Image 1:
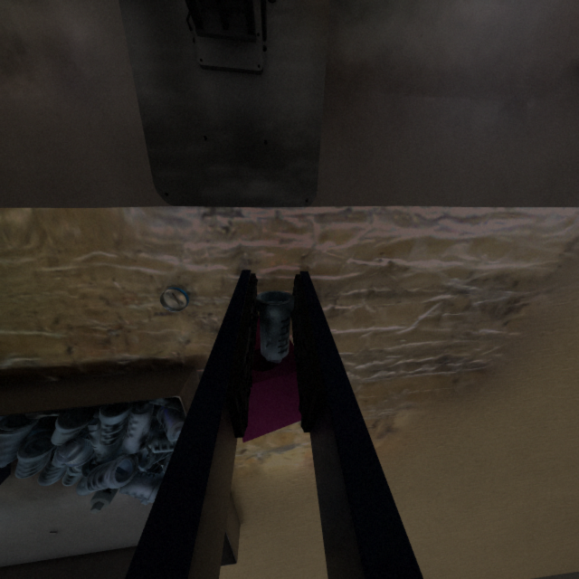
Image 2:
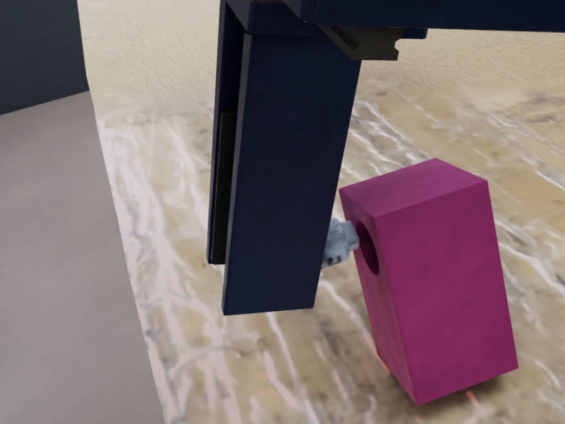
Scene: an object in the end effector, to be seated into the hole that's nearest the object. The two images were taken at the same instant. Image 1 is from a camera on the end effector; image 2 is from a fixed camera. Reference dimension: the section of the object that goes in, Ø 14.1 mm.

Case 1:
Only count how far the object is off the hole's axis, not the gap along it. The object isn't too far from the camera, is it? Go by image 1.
No, it isn't.
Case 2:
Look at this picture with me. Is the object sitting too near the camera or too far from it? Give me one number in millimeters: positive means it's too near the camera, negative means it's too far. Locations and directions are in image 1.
+2 mm
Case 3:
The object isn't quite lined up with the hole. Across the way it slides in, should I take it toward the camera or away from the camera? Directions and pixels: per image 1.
away
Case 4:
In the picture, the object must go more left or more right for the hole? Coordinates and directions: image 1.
More left
